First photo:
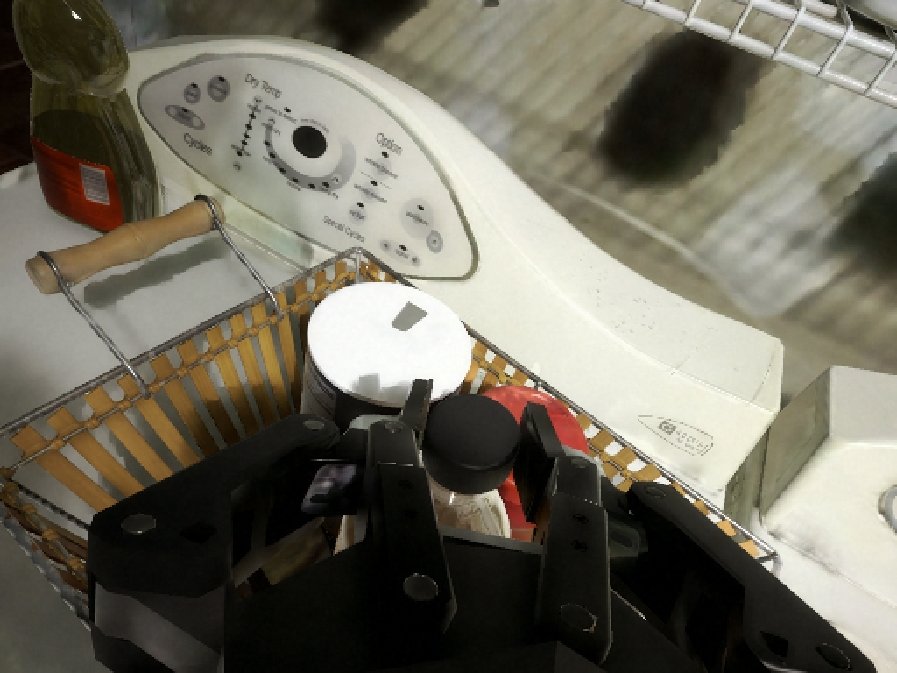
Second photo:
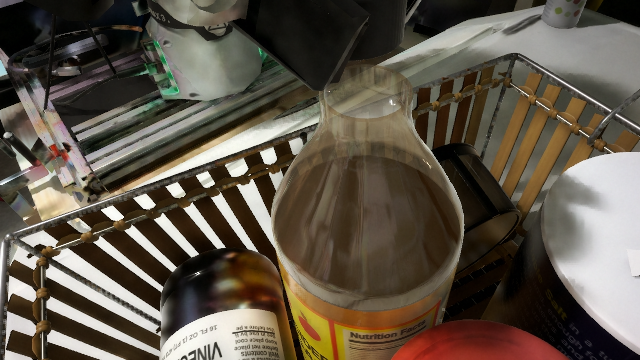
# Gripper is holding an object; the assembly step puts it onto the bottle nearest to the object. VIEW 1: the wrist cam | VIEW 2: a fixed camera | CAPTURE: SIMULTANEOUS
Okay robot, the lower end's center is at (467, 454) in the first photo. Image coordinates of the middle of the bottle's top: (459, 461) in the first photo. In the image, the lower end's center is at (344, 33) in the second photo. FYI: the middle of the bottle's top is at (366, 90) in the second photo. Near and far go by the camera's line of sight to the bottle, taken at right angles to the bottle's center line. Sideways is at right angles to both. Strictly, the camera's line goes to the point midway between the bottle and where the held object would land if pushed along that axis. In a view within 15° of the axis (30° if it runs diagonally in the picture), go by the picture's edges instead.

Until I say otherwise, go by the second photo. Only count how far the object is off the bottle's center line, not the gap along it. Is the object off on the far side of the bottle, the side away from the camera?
Yes
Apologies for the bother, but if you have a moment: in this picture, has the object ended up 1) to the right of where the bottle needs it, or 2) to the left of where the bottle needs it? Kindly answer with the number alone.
2
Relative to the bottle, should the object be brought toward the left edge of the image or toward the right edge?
It should be brought toward the right edge.
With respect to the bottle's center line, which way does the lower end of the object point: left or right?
left
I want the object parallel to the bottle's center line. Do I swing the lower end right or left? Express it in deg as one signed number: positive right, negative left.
3
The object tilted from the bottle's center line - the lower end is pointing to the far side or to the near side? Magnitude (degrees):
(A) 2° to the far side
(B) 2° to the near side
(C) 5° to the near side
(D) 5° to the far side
C
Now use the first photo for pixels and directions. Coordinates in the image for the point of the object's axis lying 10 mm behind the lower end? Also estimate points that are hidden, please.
(473, 435)
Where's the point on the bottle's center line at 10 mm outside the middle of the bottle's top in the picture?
(467, 445)
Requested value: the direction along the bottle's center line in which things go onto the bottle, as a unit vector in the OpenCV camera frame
[-0.25, 0.68, 0.69]
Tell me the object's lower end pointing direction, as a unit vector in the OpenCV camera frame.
[-0.15, 0.71, 0.69]
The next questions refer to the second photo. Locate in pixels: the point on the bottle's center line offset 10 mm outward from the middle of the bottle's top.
(366, 58)
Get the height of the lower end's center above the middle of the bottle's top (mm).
14.9
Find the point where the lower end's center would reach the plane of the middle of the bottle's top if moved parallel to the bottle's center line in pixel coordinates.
(345, 82)
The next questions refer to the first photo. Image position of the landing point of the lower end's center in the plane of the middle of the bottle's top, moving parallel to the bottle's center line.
(455, 478)
